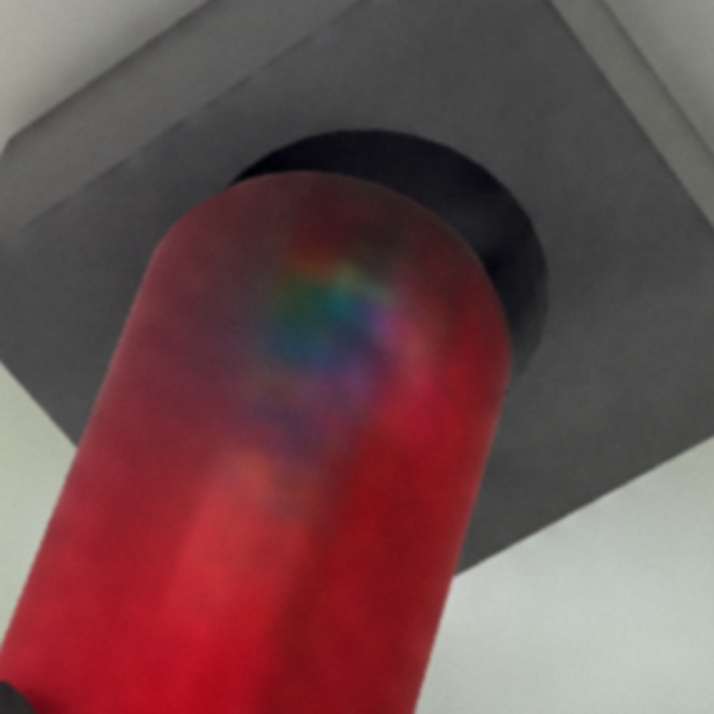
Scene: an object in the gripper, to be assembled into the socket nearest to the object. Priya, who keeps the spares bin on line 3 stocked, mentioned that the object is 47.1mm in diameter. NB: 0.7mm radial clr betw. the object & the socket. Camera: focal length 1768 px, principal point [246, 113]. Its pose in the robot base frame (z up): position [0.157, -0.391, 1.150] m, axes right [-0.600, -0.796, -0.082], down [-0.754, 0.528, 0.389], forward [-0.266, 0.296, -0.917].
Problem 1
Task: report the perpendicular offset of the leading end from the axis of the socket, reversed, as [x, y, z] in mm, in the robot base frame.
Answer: [-6.1, -1.2, 0.0]
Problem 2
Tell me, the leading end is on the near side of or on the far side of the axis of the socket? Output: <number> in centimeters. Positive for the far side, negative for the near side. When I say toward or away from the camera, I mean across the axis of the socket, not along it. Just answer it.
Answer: -0.40
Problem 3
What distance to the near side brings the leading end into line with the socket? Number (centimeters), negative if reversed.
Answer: -0.40
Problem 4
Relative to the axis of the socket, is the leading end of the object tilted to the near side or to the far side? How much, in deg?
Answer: near side, 9.3 deg
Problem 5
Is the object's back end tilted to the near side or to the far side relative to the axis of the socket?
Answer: far side
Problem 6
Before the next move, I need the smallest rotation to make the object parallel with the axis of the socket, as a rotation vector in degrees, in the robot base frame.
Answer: [13, 1, 0]
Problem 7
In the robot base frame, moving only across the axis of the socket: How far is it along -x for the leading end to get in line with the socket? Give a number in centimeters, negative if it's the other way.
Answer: 0.61
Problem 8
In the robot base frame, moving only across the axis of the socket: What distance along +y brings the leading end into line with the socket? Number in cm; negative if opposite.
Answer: -0.12
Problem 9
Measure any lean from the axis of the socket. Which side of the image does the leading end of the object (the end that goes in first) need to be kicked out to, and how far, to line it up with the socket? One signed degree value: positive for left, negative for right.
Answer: 9.2°
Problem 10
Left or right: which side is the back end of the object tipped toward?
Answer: Left
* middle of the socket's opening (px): [366, 294]
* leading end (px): [328, 317]
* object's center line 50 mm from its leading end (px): [230, 612]
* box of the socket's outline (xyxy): [186, 129, 548, 447]
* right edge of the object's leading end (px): [507, 348]
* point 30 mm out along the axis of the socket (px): [361, 416]
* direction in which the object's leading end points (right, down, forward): [0.24, -0.52, 0.82]
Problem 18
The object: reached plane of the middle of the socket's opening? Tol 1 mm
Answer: no
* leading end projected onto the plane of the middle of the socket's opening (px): [333, 266]
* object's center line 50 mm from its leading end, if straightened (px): [309, 562]
